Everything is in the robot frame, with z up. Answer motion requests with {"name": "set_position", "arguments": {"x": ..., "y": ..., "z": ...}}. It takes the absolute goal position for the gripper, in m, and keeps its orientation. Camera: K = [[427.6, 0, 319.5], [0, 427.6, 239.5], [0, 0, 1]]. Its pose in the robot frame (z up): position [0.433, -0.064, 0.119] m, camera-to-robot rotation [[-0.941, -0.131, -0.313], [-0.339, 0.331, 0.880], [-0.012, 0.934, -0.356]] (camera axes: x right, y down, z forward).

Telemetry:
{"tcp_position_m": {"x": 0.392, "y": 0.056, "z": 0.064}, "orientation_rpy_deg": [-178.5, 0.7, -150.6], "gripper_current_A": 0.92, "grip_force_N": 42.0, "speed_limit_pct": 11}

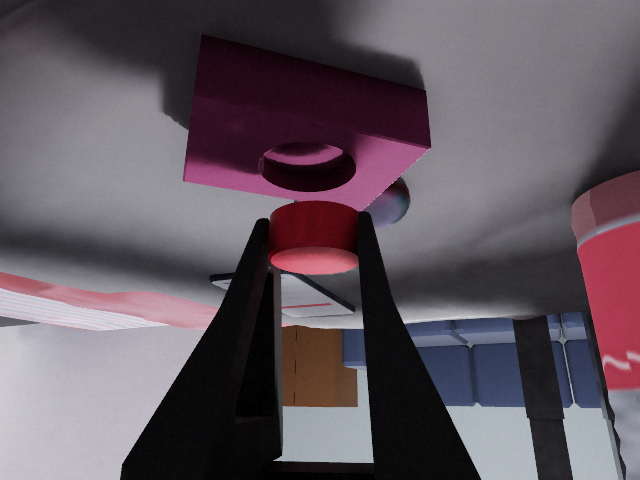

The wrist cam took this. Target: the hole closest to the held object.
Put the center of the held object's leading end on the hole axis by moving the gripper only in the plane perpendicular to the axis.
{"name": "set_position", "arguments": {"x": 0.397, "y": 0.052, "z": 0.064}}
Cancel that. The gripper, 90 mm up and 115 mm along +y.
{"name": "set_position", "arguments": {"x": 0.392, "y": 0.171, "z": 0.154}}
